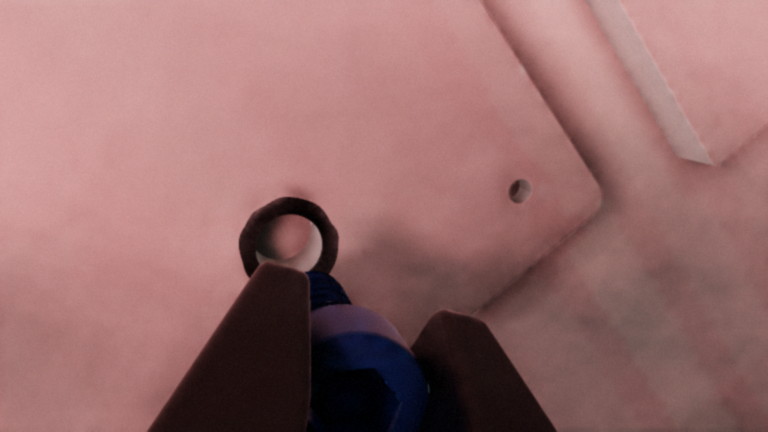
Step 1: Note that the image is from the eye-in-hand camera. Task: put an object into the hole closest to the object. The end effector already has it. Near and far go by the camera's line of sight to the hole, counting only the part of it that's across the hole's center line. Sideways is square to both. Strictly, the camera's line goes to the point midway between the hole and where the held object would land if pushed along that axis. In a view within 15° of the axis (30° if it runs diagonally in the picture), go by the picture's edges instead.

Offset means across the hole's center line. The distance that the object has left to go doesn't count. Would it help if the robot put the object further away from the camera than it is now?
No
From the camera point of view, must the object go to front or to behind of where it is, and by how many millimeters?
To front, 2.3 mm
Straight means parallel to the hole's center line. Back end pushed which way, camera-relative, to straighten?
Away from the camera.
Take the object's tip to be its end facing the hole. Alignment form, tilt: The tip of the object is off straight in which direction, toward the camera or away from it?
The tip is off straight by 2° away from the camera.
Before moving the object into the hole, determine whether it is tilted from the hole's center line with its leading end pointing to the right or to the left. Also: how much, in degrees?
1° right
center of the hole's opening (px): (289, 247)
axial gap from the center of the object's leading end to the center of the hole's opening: 15.5 mm
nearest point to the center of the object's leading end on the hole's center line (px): (308, 282)
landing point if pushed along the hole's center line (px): (290, 266)
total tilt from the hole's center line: 3°
